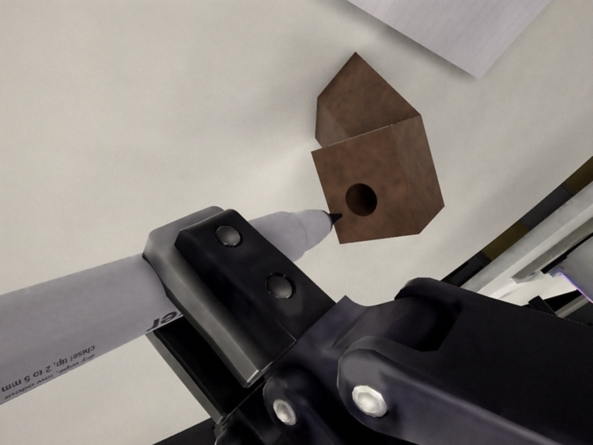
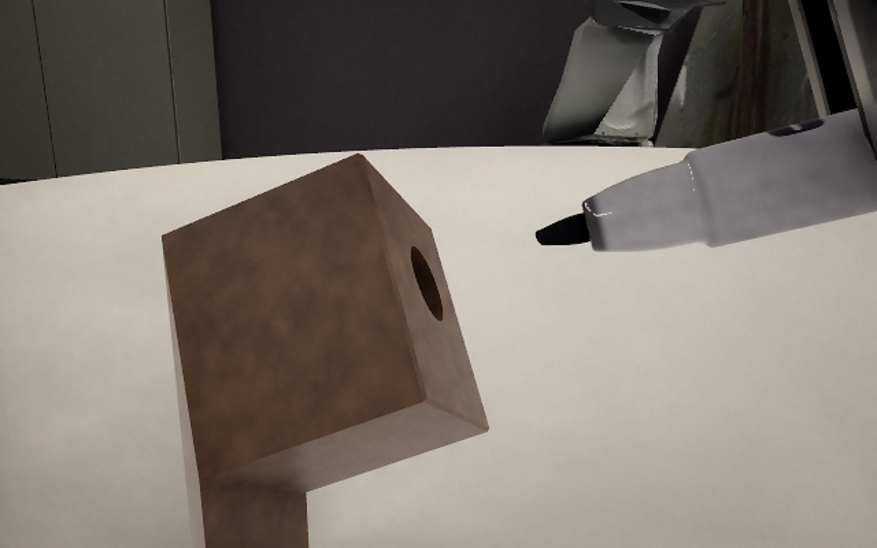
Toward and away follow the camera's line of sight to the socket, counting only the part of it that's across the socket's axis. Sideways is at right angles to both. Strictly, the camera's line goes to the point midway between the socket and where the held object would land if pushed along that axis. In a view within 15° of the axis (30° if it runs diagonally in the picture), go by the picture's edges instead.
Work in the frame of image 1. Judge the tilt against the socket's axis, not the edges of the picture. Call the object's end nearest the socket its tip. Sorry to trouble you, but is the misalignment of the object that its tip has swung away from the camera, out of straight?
No

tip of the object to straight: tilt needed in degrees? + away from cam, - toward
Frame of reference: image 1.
+3.1°

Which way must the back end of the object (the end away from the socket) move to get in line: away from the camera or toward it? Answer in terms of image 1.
Toward it

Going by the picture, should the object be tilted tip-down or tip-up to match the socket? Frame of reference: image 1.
tip-up

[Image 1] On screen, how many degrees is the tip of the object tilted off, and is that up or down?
7.1°, down

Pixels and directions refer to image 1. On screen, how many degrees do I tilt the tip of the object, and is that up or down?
7.1°, up
